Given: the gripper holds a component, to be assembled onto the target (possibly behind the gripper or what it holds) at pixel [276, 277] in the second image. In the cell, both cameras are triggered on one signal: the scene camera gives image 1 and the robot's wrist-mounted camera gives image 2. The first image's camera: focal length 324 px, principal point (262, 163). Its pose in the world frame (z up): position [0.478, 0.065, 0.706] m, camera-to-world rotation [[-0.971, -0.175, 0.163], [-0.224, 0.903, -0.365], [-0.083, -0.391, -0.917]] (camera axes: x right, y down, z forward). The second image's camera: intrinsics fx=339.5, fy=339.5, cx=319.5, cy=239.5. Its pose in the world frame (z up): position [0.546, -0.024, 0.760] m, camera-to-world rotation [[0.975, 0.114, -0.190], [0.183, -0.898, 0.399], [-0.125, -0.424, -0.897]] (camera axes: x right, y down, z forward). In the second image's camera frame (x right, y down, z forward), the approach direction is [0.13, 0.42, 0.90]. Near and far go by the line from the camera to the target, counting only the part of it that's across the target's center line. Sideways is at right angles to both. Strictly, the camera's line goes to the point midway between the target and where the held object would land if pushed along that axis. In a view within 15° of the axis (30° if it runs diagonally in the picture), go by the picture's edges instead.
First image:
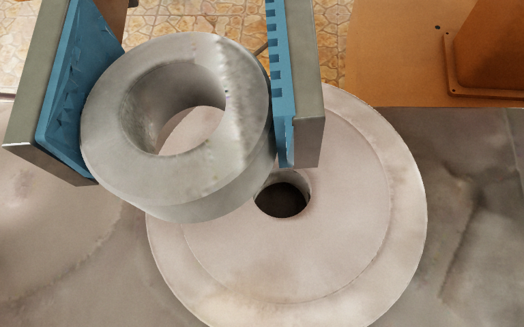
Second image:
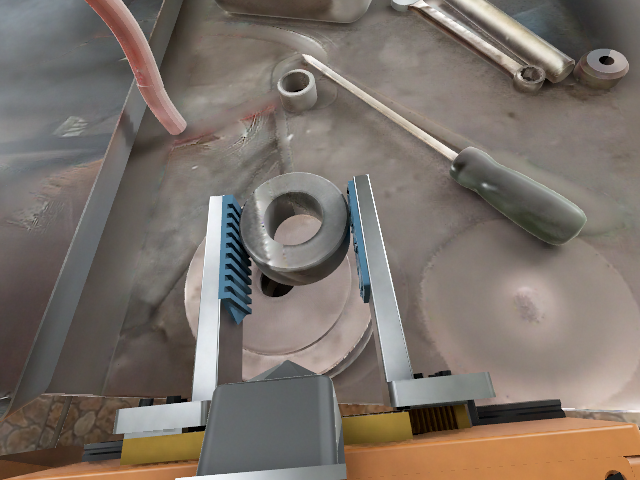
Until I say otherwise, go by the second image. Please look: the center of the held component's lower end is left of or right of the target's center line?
Right
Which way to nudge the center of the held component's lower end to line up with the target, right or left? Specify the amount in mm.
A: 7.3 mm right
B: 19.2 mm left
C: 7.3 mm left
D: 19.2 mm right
B
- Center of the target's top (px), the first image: (281, 187)
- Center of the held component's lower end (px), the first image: (197, 143)
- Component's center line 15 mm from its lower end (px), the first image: (178, 113)
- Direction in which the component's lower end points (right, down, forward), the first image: [0.10, 0.39, 0.92]
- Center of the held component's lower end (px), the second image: (300, 238)
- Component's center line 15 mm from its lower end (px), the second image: (294, 221)
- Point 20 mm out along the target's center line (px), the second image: (266, 263)
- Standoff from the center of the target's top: 42.0 mm
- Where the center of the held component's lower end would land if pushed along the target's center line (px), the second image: (314, 271)
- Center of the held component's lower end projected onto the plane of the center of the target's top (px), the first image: (226, 192)
